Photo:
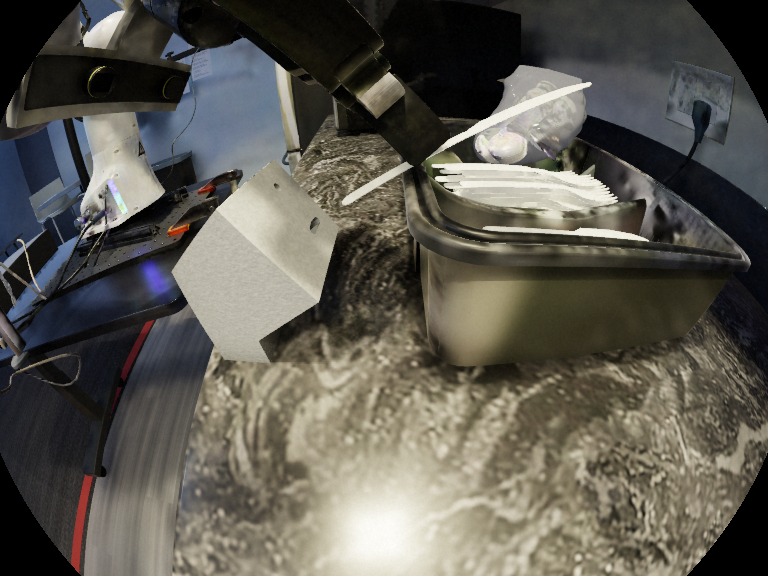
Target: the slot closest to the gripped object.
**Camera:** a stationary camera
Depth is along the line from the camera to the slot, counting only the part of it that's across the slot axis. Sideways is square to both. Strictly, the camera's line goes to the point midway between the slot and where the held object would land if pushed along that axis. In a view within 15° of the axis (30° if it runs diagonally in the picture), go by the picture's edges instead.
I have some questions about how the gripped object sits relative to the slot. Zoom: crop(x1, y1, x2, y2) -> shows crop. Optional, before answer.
crop(290, 130, 440, 280)
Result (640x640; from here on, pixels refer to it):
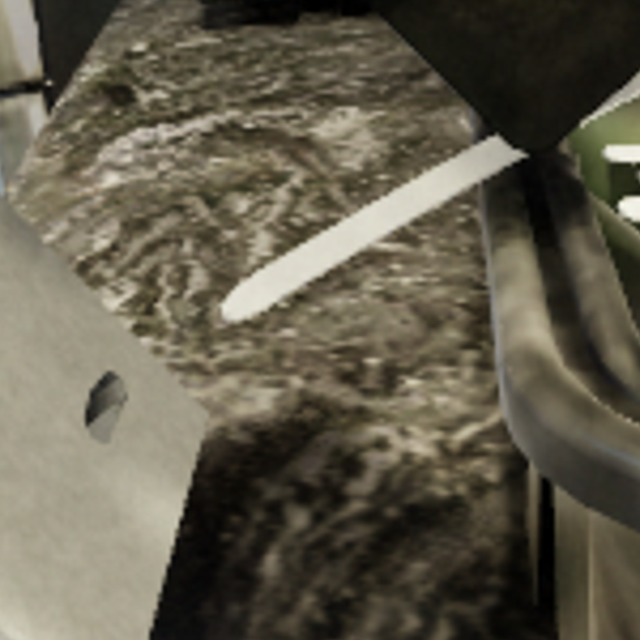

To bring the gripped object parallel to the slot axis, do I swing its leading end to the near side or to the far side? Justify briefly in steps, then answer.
If it were straight, the gripped object would be seen about 70° from end-on
It's seen about 78° from end-on
Its back end leans 78 - 70 = 8° to the far side, so its leading end points to the near side
Answer: Far side

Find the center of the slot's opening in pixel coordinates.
(104, 404)

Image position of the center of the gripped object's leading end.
(224, 311)

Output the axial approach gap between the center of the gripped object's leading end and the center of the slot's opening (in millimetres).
19.0 mm

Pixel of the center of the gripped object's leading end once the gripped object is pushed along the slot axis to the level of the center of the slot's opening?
(103, 405)
